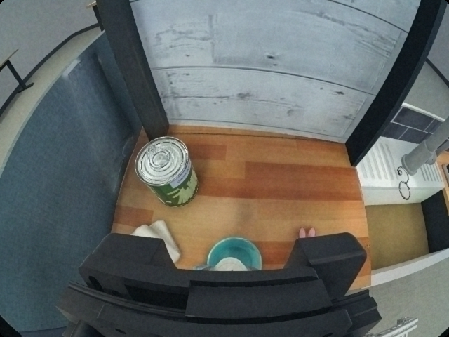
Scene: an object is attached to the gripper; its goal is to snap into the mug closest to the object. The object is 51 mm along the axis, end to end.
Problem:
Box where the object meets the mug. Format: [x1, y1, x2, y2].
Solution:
[180, 207, 310, 337]
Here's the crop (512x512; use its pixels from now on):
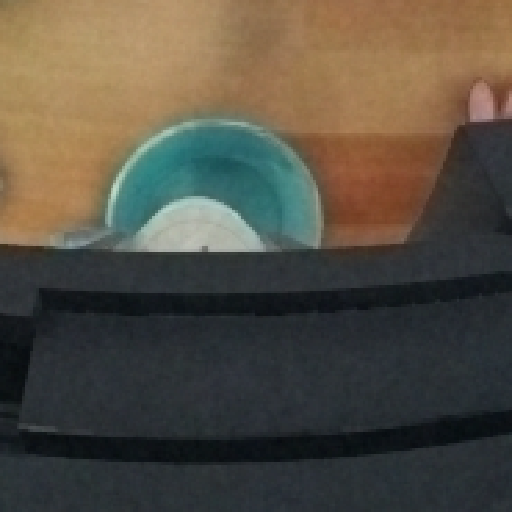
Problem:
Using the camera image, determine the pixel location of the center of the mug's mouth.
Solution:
(214, 221)
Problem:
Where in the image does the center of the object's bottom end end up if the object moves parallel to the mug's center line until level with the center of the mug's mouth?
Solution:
(196, 250)
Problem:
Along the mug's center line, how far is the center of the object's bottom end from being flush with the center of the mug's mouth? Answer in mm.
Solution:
Unclear from nearly end-on: about 0 to 19 mm. A side view would settle it.
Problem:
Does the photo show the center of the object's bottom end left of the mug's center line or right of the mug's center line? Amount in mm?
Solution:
left, 4.9 mm
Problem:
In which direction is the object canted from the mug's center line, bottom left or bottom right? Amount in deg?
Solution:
Unclear from this view: probably between 60° left and 22° right. I'd look again from closer, or from another side.
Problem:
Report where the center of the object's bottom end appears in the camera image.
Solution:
(196, 250)
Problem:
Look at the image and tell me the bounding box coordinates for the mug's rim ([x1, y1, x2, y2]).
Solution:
[112, 123, 316, 319]
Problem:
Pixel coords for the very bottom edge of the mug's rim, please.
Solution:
(215, 319)
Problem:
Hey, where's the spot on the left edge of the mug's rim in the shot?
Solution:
(112, 221)
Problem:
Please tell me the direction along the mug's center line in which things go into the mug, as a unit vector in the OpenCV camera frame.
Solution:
[0.04, 0.49, 0.87]
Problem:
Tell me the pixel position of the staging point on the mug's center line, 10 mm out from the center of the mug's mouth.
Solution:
(215, 220)
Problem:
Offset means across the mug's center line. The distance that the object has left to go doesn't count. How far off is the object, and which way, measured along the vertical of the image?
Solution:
8.0 mm toward the bottom
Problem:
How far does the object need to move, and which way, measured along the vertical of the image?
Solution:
8.0 mm toward the top
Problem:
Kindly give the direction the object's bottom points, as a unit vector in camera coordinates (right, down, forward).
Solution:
[0.03, 0.41, 0.91]
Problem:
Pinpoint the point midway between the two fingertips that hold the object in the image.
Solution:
(190, 248)
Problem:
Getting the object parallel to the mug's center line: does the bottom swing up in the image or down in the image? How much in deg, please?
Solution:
Unclear from this view: somewhere between 57° up and 28° down. A closer look or another angle would help.
